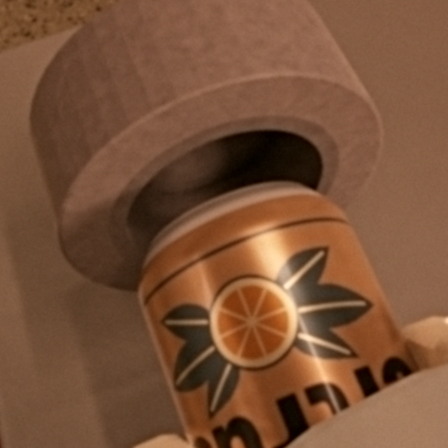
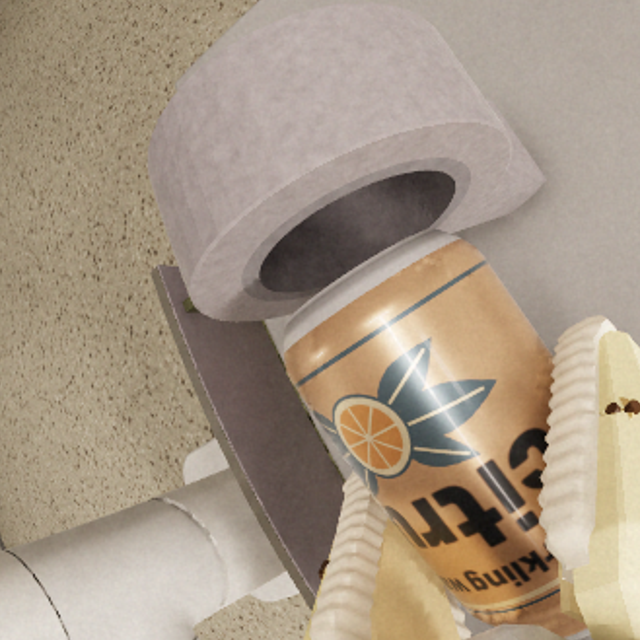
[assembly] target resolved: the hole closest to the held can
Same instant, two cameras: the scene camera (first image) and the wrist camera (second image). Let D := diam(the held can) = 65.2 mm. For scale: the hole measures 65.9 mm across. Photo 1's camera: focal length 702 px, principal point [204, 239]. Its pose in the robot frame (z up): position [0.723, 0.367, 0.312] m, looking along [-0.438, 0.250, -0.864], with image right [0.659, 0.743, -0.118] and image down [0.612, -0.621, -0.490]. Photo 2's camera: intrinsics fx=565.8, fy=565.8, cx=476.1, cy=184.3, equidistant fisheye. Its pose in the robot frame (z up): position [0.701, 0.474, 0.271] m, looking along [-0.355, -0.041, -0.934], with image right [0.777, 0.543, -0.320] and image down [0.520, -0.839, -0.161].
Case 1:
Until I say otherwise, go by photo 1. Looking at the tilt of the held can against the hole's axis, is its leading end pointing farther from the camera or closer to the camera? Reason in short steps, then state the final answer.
If it were straight, the held can would be seen about 60° from end-on
It's seen about 70° from end-on
Its rear end leans 70 - 60 = 10° farther from the camera, so its leading end points closer to the camera
Answer: Closer
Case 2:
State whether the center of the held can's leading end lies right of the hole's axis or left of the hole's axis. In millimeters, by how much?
2.3 mm left
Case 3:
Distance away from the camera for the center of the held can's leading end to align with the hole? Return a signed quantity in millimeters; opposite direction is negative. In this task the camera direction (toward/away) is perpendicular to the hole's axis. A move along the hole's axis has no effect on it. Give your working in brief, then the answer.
Photo 1: leading end at [229, 227], hole at [226, 202]
Photo 2: leading end at [360, 278], hole at [360, 237]
Let g be the gap along the axis, d the offset away from photo 1's camera, and s the offset to the right in photo 1
s ≈ -2.3 mm
In photo 1 it looks 7.1 mm out along the axis: 0.85 g + 0.53 d = 7.1
In photo 2 it looks -5.5 mm across the axis (right is positive): 0.52 d + 0.85 s = -5.5
Solving: g = 12.6 mm, d = -6.8 mm
Answer: 6.8
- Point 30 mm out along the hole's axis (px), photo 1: [260, 281]
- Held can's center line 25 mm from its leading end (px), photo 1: [260, 302]
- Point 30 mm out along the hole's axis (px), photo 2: [408, 324]
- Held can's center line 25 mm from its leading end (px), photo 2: [409, 351]
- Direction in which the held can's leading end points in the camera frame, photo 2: [-0.57, -0.81, 0.14]
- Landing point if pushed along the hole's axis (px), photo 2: [341, 241]
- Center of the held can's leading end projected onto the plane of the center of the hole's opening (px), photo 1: [215, 195]
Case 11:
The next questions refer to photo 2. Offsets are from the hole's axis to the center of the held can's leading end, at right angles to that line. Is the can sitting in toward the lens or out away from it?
in
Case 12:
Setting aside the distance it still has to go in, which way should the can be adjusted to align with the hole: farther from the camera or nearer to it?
Farther
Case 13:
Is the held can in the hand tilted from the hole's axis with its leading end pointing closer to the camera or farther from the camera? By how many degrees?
9° closer
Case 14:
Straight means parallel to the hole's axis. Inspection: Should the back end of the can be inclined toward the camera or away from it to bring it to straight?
The back end should be inclined 9° toward the camera.
